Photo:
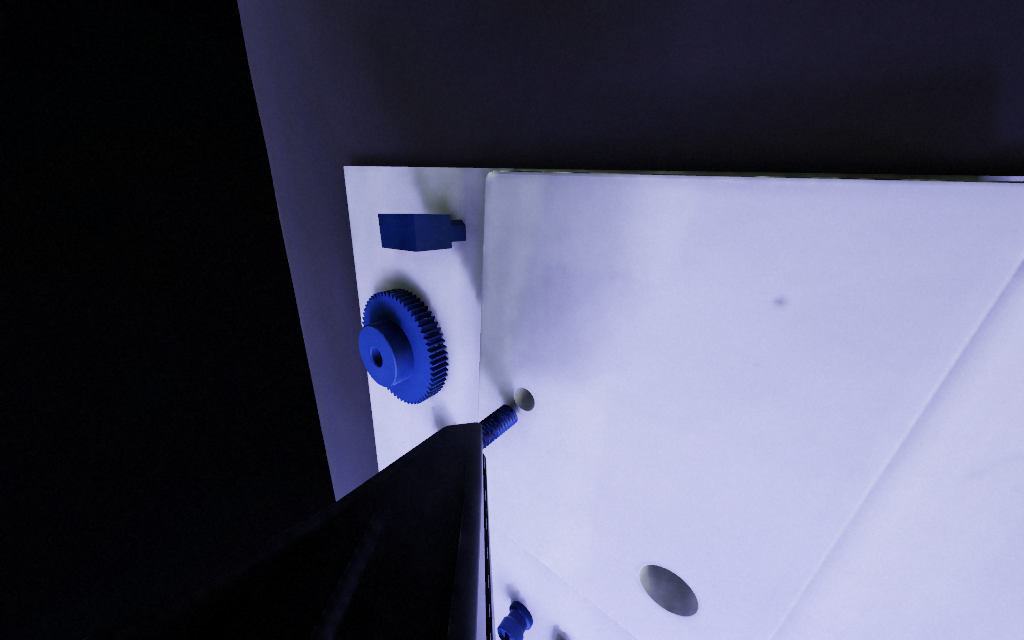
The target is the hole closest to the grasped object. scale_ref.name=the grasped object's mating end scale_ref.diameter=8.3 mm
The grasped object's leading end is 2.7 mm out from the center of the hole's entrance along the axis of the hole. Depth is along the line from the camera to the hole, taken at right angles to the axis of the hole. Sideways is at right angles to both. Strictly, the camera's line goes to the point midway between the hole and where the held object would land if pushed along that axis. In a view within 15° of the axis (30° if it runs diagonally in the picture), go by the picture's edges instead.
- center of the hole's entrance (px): (523, 399)
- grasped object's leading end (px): (509, 413)
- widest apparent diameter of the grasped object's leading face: 22 px
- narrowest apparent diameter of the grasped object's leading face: 11 px
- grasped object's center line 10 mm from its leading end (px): (490, 429)
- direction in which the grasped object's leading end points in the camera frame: [0.69, -0.37, 0.62]
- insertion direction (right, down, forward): [0.59, -0.26, 0.76]
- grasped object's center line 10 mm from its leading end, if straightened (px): (492, 427)
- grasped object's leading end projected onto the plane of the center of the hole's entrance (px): (514, 410)

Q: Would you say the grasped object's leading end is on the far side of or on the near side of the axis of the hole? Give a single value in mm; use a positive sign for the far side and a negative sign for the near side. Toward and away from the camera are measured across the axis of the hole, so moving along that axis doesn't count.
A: 7.6

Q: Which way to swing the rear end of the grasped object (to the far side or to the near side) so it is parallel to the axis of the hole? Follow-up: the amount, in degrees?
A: 12° to the near side
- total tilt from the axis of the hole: 12°
